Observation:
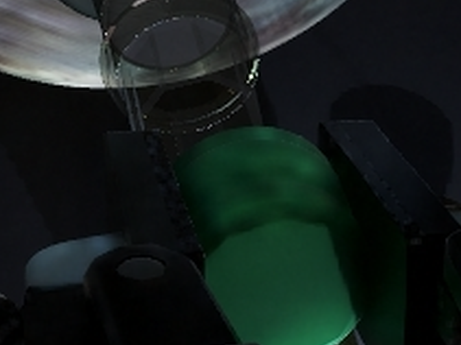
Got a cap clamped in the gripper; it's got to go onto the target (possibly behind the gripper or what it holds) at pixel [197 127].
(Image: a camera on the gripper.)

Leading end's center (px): (245, 204)
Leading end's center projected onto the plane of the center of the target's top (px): (218, 113)
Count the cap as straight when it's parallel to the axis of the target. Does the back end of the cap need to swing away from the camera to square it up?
Yes
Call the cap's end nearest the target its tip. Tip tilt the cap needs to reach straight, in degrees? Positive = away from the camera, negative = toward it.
-5°
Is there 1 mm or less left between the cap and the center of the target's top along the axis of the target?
No
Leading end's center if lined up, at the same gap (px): (222, 219)
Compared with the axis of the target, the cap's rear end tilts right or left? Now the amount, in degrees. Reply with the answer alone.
2° right
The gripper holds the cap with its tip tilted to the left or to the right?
The tip is tilted to the left.
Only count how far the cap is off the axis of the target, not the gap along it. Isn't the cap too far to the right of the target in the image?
Yes
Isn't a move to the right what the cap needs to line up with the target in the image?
No
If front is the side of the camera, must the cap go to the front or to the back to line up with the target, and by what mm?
To the back, 1.6 mm.
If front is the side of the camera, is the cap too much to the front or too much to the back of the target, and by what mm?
Too much to the front, 1.6 mm.
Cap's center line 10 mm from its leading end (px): (261, 251)
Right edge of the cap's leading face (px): (335, 178)
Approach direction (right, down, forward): [-0.10, -0.53, 0.84]
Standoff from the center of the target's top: 0.0203 m
